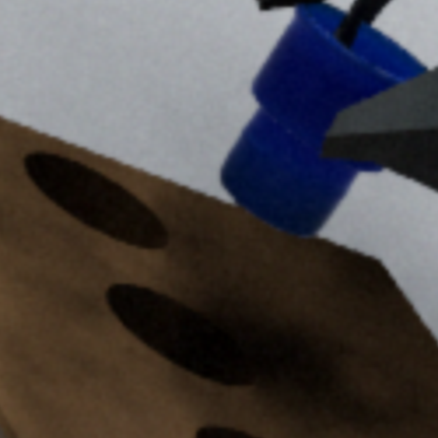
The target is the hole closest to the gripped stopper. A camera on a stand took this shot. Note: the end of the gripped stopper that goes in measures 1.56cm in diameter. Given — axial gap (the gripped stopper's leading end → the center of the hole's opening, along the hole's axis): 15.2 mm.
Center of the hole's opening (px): (181, 334)
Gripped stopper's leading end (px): (263, 209)
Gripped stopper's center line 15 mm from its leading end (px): (344, 84)
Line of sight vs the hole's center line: 71°
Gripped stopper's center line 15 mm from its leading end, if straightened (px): (341, 84)
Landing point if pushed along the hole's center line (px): (186, 334)

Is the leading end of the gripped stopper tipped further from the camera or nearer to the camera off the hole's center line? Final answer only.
Nearer

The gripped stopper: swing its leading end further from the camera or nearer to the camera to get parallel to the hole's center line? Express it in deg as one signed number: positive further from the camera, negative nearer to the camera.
3
